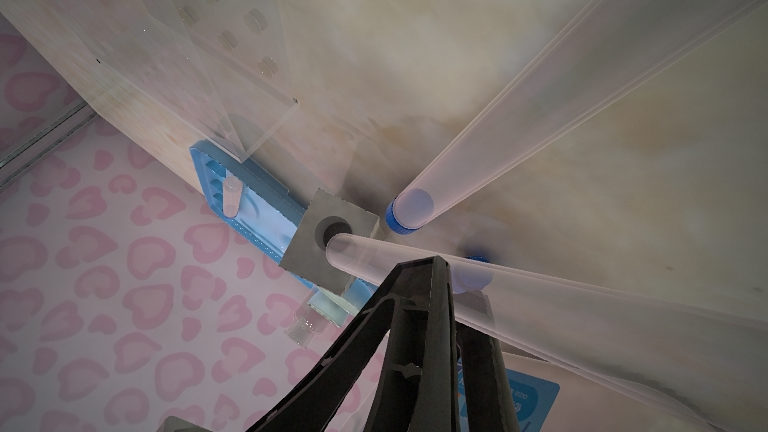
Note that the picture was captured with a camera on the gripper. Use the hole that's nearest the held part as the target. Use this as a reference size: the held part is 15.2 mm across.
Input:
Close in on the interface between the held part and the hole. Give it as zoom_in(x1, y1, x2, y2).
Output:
zoom_in(240, 150, 420, 330)
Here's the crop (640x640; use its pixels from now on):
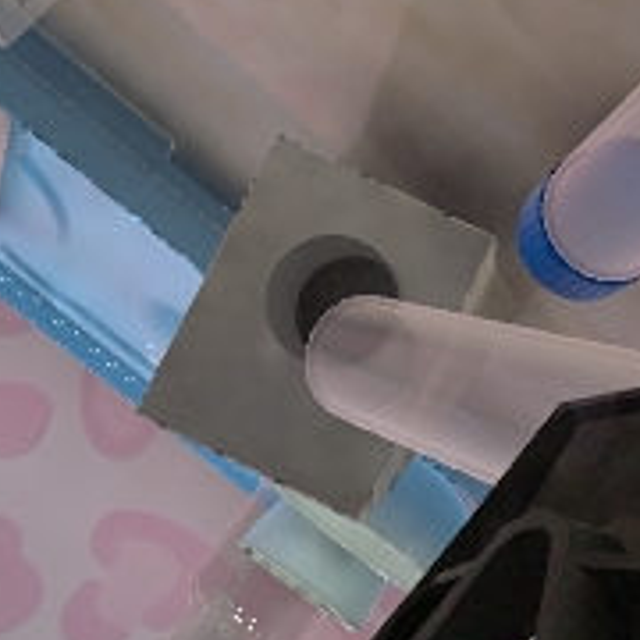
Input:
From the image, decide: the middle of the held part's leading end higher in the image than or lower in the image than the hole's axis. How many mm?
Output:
Lower, 7 mm
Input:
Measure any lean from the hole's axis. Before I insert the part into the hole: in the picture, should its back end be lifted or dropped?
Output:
Lifted
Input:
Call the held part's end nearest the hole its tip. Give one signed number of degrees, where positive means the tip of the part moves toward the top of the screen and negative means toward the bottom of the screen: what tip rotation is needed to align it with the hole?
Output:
-8
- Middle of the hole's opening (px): (332, 300)
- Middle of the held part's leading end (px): (365, 358)
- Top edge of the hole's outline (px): (333, 234)
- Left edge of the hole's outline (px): (264, 300)
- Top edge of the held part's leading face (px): (369, 295)
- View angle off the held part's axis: 23°
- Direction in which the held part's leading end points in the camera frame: [-0.47, -0.03, 0.88]
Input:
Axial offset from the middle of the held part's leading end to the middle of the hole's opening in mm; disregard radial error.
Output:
Hard to tell from nearly end-on: about 0 to 15 mm. A look from the side would settle it.
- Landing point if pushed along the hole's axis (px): (370, 360)
